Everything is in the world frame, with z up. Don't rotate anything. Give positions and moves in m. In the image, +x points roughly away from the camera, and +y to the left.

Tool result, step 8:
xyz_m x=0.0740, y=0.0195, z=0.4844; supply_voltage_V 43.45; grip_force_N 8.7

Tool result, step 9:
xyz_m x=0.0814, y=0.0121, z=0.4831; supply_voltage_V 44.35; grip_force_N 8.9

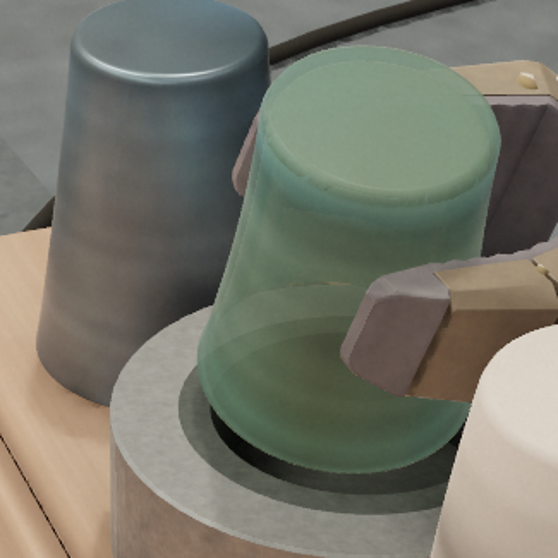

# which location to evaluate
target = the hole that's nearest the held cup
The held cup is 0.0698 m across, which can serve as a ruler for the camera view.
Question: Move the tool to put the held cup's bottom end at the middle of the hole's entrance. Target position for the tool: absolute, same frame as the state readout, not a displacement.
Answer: x=0.0795, y=0.0061, z=0.4736

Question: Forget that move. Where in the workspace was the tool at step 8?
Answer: x=0.0740, y=0.0195, z=0.4844

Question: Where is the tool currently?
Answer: x=0.0814, y=0.0121, z=0.4831

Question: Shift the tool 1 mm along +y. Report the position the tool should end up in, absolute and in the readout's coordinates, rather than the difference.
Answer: x=0.0814, y=0.0131, z=0.4831

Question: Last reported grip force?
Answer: 8.9 N
